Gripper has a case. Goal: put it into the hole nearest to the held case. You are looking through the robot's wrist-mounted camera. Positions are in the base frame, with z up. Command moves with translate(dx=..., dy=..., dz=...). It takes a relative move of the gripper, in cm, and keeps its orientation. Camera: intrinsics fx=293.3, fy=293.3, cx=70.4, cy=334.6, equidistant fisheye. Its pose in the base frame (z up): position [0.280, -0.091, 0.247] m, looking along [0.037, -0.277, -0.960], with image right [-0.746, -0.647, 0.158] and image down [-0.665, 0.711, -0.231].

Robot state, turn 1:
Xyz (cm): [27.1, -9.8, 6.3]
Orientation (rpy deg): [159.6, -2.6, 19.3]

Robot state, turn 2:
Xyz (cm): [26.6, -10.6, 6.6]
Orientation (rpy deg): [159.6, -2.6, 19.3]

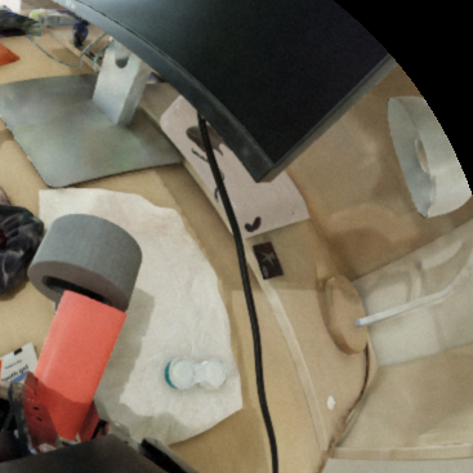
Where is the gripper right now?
[26.6, -10.6, 6.6]

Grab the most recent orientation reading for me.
[159.6, -2.6, 19.3]
